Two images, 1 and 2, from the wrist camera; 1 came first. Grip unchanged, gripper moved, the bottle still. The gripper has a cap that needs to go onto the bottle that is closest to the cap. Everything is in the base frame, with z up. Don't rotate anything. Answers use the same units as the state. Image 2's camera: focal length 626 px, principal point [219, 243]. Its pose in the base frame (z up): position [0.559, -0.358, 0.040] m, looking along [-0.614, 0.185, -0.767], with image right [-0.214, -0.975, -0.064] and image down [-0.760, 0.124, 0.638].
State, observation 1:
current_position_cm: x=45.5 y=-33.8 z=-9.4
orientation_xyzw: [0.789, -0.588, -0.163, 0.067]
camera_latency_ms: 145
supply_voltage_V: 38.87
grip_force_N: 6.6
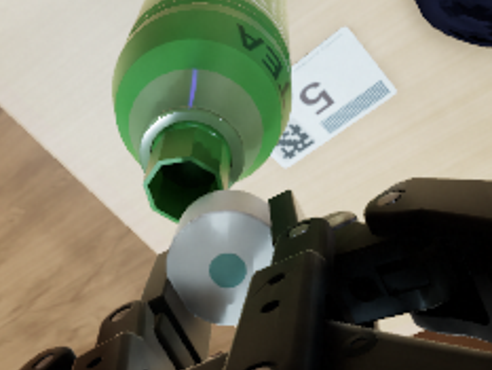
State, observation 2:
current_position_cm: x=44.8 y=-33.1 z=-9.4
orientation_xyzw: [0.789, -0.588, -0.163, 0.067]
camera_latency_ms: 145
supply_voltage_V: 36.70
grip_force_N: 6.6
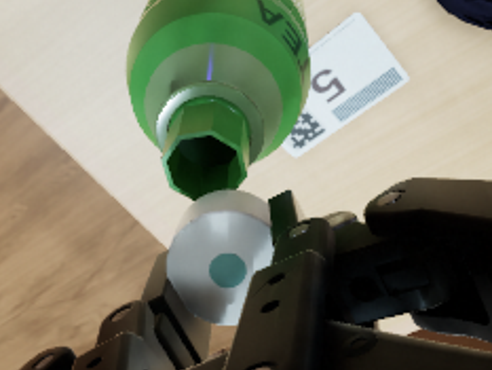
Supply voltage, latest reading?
36.70 V

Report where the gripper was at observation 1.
x=45.5 y=-33.8 z=-9.4

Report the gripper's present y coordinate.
-33.1
